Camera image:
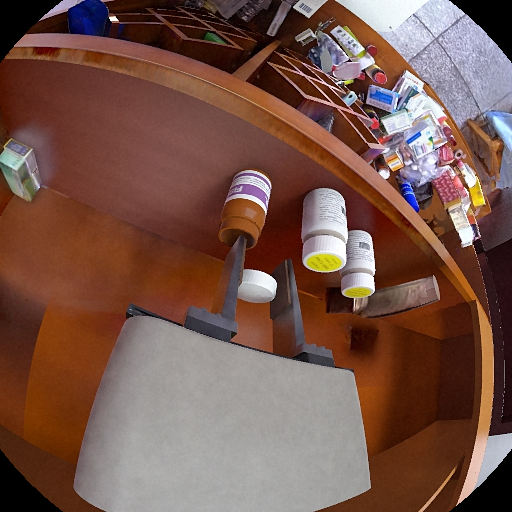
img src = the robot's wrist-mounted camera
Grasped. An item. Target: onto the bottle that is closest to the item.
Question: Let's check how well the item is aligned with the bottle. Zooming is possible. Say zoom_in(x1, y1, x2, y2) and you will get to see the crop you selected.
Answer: zoom_in(190, 190, 310, 310)
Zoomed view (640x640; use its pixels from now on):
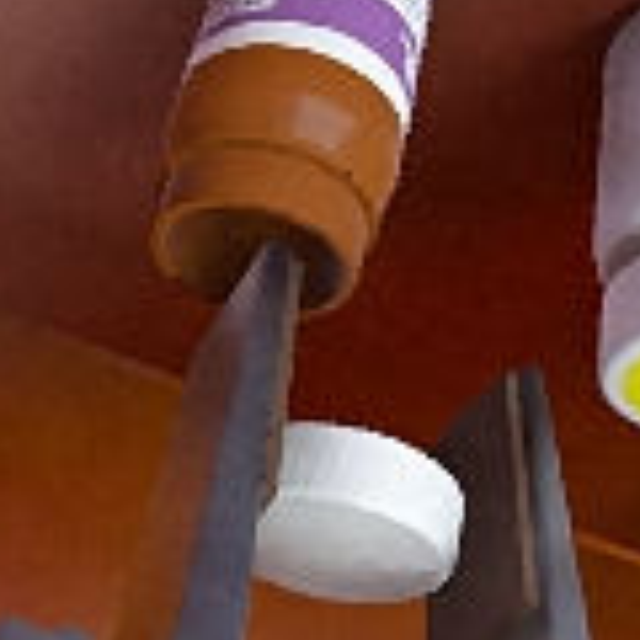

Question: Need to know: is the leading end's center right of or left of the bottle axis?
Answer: Right

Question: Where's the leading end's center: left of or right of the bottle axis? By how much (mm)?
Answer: Right, 20.2 mm

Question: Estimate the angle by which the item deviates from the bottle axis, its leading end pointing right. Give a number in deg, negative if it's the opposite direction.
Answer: 1

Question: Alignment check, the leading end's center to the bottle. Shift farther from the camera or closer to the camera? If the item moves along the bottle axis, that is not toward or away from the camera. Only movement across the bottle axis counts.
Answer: Closer

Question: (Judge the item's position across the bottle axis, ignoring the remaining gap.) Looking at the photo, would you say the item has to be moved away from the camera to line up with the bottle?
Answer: No

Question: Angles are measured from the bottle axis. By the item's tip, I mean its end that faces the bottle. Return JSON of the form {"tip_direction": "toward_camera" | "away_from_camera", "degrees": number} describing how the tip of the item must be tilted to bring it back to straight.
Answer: {"tip_direction": "toward_camera", "degrees": 6}

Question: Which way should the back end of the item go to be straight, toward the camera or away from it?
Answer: Away from the camera, by 6°.
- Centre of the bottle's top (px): (252, 263)
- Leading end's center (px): (341, 489)
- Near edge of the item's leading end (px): (361, 429)
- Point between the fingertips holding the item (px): (368, 366)
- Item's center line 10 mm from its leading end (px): (329, 548)
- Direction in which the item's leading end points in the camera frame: [0.18, -0.81, 0.56]
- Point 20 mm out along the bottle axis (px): (222, 381)
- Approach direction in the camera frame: [0.17, -0.86, 0.48]

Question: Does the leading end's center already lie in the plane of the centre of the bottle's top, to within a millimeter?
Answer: No
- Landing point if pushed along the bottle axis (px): (369, 346)
